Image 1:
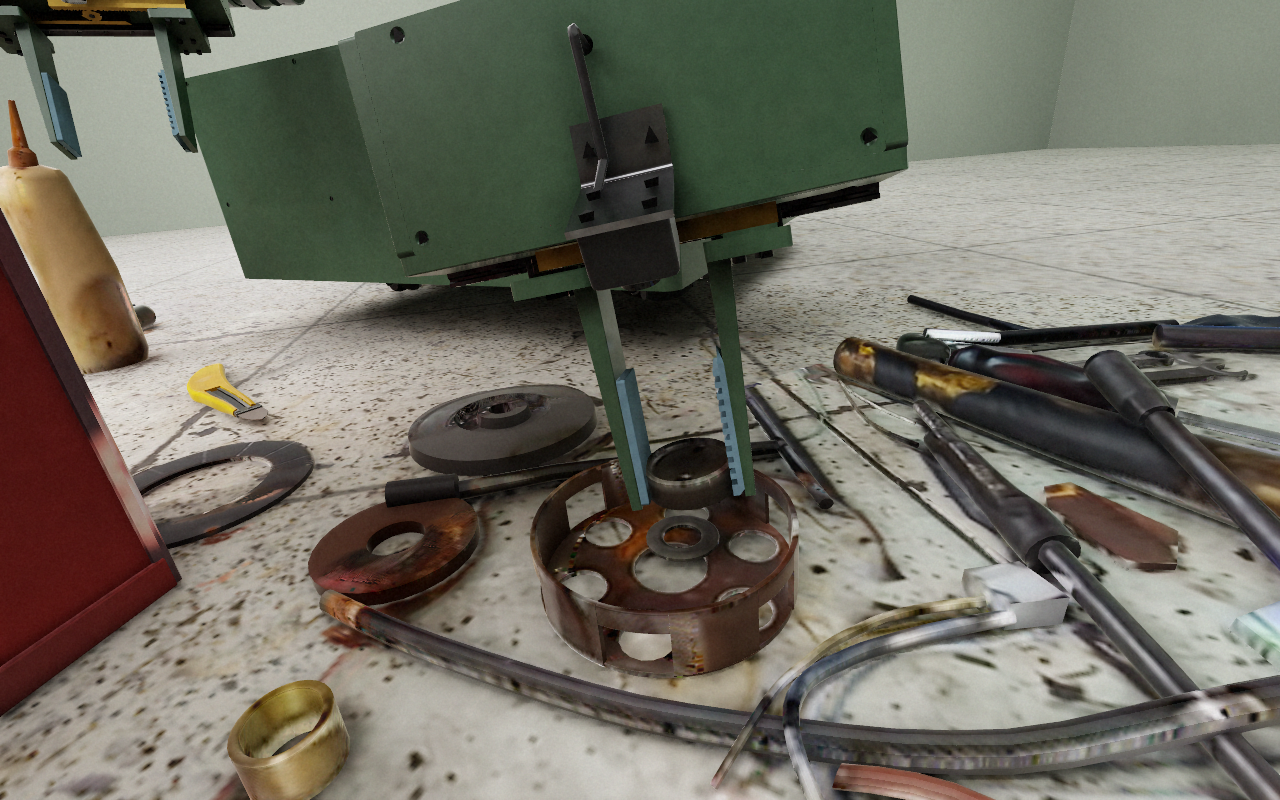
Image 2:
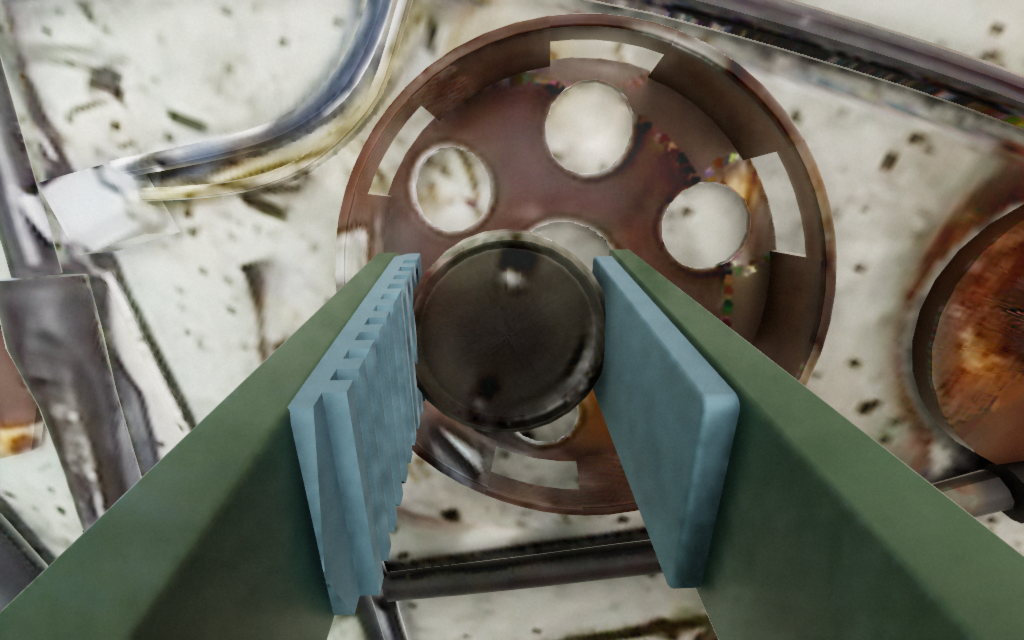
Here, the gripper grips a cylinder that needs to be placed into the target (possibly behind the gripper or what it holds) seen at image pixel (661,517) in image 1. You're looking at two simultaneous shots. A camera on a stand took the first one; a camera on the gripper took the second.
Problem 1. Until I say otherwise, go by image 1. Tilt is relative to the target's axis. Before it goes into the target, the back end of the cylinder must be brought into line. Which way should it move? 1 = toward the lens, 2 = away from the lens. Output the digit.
1
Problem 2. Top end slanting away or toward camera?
away
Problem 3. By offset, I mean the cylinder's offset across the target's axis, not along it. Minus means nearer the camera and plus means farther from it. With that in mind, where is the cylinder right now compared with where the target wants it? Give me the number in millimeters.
+1.9 mm
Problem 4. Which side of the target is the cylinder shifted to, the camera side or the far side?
The far side, 1.9 mm.
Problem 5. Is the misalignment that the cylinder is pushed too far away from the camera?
Yes
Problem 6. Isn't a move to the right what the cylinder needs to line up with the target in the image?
No
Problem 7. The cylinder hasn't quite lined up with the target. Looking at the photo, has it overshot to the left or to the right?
It has overshot to the right.
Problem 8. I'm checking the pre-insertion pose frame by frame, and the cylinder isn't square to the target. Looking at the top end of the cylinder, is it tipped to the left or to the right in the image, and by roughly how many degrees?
To the left, about 8°
